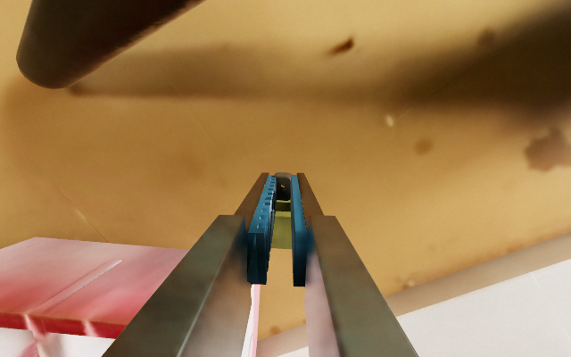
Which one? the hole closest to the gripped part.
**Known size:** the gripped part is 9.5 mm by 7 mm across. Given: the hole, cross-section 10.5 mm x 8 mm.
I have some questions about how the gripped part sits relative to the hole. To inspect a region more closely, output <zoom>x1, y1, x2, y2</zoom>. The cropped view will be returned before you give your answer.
<zoom>220, 150, 320, 250</zoom>
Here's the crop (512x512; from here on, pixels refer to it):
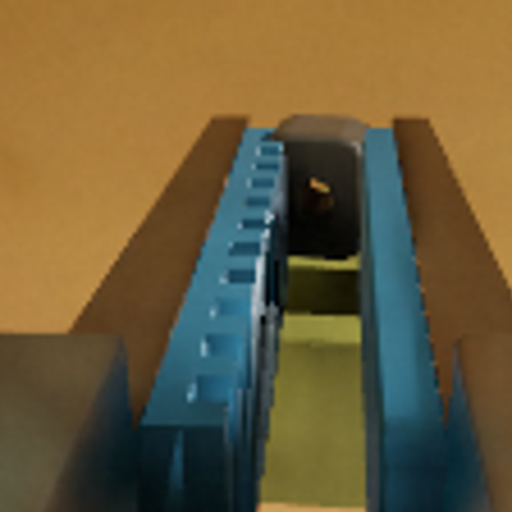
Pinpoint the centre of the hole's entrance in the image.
[316, 290]
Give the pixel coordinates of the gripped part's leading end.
[319, 245]
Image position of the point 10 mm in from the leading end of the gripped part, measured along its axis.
[319, 149]
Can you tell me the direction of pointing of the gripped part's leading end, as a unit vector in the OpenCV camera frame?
[0.00, 0.94, 0.33]
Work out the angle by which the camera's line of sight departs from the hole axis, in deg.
48°
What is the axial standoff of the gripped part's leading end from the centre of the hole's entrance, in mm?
12 mm
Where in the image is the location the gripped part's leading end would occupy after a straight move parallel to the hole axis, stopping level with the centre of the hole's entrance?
[317, 332]
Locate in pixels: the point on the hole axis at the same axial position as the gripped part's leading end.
[318, 205]
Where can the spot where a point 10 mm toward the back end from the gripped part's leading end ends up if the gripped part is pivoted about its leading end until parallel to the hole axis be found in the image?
[321, 160]
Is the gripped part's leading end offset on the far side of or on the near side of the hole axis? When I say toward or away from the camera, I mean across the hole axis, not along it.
Near side
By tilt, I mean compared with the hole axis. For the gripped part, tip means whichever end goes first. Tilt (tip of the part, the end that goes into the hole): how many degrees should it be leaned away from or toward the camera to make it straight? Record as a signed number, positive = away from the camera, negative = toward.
13°
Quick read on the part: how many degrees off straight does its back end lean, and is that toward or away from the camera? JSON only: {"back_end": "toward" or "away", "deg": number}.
{"back_end": "away", "deg": 13}
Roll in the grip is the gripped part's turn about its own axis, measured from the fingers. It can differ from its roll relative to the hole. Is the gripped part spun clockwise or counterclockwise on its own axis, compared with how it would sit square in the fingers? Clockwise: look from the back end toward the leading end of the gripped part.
Clockwise
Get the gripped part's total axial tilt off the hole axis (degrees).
13°
